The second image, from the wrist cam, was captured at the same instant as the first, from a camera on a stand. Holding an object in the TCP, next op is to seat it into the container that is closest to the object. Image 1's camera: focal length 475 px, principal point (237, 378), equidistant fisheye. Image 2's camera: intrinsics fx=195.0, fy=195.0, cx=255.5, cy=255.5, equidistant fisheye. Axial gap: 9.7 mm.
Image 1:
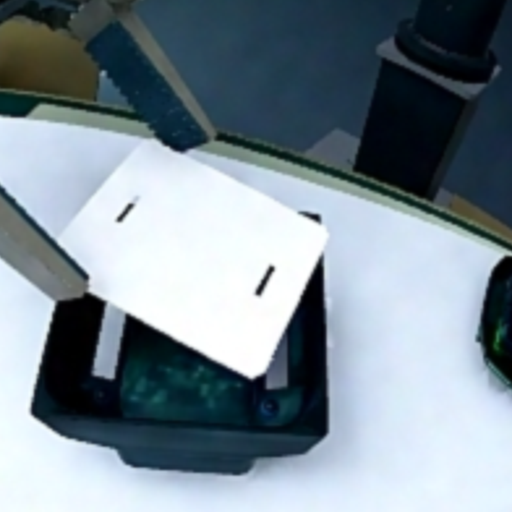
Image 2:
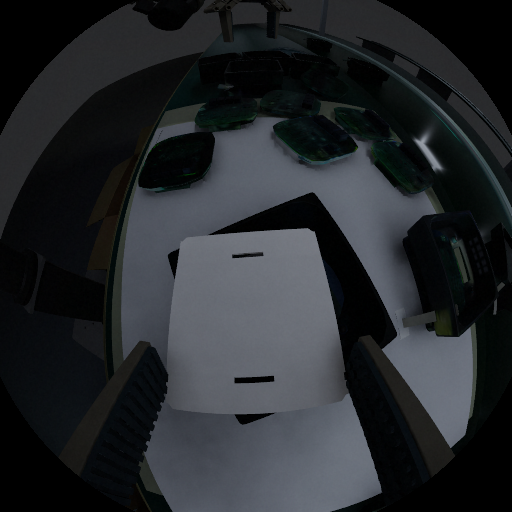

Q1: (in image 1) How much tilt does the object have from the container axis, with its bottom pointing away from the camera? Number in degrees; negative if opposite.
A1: 7

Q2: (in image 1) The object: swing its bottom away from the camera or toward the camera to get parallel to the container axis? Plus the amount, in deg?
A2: toward, 7 degrees

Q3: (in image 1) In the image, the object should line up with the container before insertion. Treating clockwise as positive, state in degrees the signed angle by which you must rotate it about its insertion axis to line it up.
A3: -22°

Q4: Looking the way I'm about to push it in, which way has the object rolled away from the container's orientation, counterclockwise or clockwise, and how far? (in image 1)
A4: Clockwise, 22°.

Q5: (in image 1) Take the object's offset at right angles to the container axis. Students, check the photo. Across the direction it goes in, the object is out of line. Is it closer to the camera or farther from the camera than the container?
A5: Farther

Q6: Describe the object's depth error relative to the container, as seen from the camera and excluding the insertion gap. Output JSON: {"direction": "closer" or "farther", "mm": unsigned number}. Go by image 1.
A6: {"direction": "farther", "mm": 15}

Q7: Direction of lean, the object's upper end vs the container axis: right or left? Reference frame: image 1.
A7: right

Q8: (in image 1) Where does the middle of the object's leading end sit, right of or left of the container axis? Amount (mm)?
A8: right, 4 mm
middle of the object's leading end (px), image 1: (195, 244)
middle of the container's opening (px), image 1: (187, 299)
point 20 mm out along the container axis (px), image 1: (183, 262)
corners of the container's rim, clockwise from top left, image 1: (89, 207), (315, 216), (322, 429), (35, 409)
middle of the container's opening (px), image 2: (285, 300)
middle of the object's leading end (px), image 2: (250, 312)
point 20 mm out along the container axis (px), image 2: (292, 293)
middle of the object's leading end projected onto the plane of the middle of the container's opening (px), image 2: (251, 313)
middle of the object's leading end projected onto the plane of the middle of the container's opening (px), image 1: (196, 262)

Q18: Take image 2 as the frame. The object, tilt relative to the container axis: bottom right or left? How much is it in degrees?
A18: right, 1 degree
